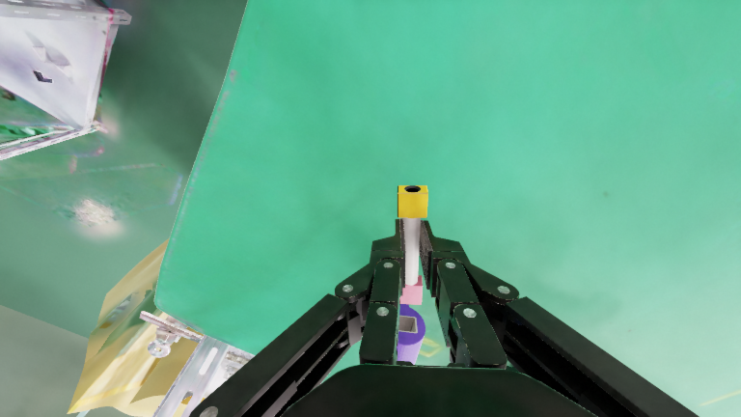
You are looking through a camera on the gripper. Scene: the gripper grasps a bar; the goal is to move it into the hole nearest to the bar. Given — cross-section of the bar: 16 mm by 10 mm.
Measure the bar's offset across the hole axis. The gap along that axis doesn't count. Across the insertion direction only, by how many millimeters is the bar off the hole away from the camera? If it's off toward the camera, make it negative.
-2 mm
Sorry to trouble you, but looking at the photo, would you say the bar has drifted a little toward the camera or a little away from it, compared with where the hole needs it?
toward
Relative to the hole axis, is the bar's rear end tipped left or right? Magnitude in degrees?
Left, 9 degrees
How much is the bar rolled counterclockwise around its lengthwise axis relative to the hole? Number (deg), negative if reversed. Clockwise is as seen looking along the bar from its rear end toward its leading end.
-3
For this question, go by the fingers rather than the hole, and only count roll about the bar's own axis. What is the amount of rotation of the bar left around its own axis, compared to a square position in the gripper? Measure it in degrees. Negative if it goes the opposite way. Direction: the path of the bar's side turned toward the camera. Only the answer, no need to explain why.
2
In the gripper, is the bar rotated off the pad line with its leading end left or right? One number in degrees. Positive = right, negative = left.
0
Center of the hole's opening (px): (403, 323)
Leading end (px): (409, 299)
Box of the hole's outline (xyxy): [390, 315, 416, 332]
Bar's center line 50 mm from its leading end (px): (411, 239)
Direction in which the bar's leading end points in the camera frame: [0.05, 0.87, 0.49]
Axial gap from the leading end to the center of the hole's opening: 29 mm
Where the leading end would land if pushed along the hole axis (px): (402, 326)
